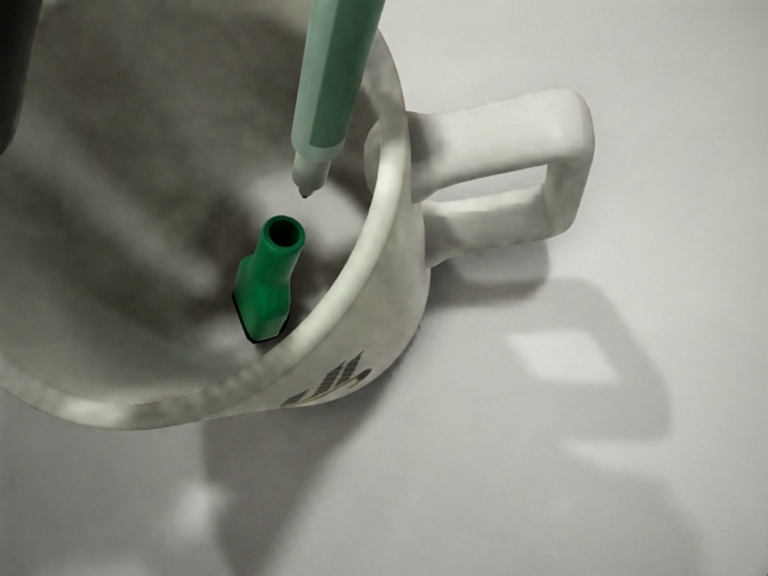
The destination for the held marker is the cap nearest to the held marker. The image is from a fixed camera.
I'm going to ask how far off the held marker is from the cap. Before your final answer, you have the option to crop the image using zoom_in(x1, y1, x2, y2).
zoom_in(220, 90, 400, 270)
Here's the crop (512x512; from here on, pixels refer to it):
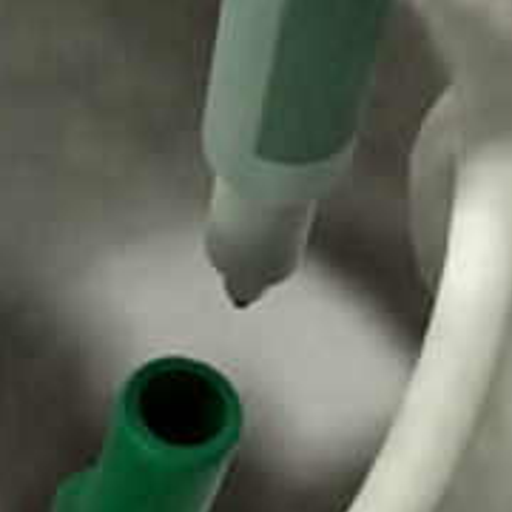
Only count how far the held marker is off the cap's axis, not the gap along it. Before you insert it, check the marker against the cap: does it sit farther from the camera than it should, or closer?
Farther
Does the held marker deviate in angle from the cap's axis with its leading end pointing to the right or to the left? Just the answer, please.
Right
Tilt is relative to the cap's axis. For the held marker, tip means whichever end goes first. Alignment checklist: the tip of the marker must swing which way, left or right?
left
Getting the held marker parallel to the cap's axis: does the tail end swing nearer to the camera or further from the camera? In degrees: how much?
Further, 4°
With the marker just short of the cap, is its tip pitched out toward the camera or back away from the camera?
Back away from the camera
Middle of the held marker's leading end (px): (240, 304)
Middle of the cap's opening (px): (182, 408)
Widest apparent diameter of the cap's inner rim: 90 px
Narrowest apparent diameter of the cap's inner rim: 75 px
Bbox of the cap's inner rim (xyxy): [138, 369, 226, 447]
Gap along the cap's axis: 15.3 mm
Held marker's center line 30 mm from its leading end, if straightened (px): (335, 48)
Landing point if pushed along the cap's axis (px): (202, 404)
